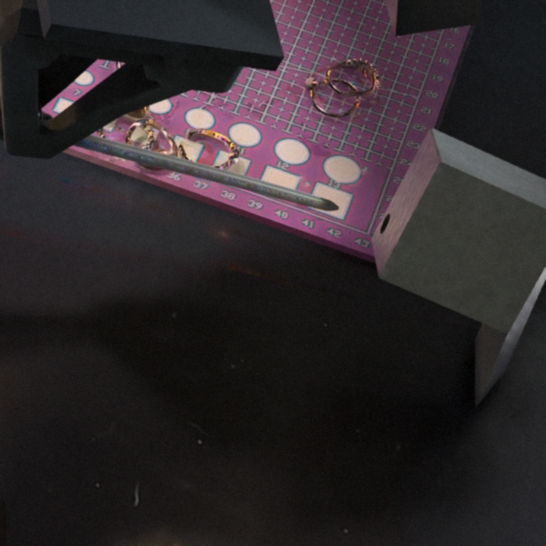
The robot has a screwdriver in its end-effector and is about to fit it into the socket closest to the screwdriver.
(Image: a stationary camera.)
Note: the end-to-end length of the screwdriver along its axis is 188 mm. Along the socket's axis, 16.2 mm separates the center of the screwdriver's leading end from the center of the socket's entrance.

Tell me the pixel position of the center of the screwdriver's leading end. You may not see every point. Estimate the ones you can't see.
[338, 208]
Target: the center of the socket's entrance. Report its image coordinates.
[385, 223]
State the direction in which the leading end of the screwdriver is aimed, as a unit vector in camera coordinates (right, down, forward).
[0.86, 0.23, 0.46]
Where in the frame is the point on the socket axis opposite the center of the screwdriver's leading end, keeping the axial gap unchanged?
[340, 203]
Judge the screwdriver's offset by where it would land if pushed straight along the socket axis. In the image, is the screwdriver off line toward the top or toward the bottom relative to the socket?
Toward the bottom
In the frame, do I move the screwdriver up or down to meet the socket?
up
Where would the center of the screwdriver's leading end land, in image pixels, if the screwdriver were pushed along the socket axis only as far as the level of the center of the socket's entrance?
[383, 228]
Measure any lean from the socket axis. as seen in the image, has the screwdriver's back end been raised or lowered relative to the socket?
it's been lowered.
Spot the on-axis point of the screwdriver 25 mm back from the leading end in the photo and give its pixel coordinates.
[272, 189]
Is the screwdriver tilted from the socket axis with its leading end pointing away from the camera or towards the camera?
away
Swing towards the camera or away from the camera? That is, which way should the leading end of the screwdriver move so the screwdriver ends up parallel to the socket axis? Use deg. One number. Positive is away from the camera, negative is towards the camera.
-17
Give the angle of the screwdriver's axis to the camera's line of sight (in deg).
61
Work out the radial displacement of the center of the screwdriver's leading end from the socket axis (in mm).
2
